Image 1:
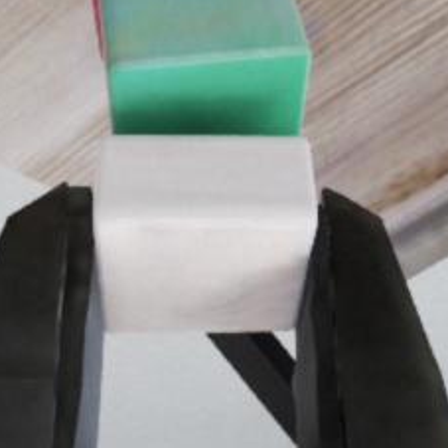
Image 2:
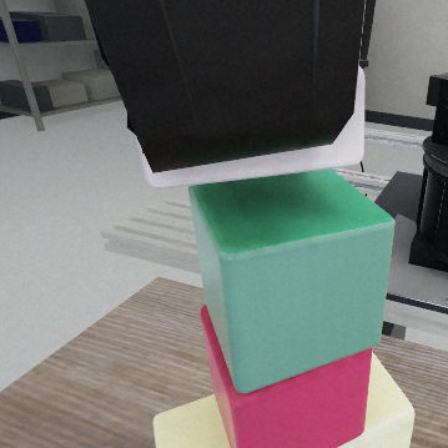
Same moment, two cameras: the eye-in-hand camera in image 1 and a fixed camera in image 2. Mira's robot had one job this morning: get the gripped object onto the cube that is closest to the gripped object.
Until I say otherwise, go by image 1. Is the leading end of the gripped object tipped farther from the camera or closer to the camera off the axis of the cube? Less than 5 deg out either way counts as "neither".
neither
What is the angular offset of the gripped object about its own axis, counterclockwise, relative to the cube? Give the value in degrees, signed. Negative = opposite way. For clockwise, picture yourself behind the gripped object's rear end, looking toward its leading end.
-1
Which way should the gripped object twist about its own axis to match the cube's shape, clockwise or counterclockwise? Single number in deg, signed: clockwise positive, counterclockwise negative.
-1
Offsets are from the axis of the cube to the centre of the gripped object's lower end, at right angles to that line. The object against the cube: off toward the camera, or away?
away
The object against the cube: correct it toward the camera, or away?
toward the camera
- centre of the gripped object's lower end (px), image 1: [201, 195]
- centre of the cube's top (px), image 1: [210, 127]
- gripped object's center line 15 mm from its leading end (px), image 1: [202, 282]
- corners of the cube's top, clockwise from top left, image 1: [105, 66], [314, 49], [296, 178], [117, 196]
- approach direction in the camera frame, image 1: [-0.18, -0.74, 0.65]
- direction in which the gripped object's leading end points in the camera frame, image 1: [-0.06, -0.74, 0.66]
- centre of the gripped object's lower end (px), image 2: [245, 156]
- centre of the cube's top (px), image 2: [287, 198]
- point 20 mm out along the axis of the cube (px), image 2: [284, 82]
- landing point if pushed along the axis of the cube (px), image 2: [249, 198]
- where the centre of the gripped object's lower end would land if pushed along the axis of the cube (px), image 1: [195, 155]
